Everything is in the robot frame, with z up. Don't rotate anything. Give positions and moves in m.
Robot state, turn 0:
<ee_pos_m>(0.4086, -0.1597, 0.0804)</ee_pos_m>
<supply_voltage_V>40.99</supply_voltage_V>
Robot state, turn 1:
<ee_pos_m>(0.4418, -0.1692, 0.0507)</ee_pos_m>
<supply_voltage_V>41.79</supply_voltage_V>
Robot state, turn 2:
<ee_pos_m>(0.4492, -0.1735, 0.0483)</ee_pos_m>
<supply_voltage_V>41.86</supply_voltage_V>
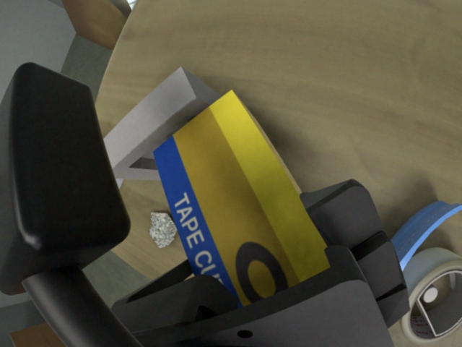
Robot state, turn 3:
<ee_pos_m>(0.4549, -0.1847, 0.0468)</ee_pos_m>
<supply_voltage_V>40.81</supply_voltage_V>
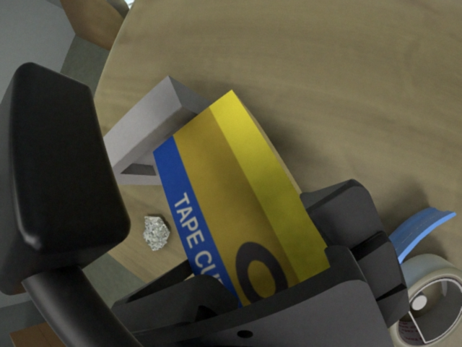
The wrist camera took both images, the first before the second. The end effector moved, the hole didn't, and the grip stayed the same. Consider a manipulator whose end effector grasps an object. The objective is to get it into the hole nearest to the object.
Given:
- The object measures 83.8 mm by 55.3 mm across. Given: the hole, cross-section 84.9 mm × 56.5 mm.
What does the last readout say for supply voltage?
40.81 V
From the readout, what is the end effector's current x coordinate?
0.4549
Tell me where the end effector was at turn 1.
(0.4418, -0.1692, 0.0507)
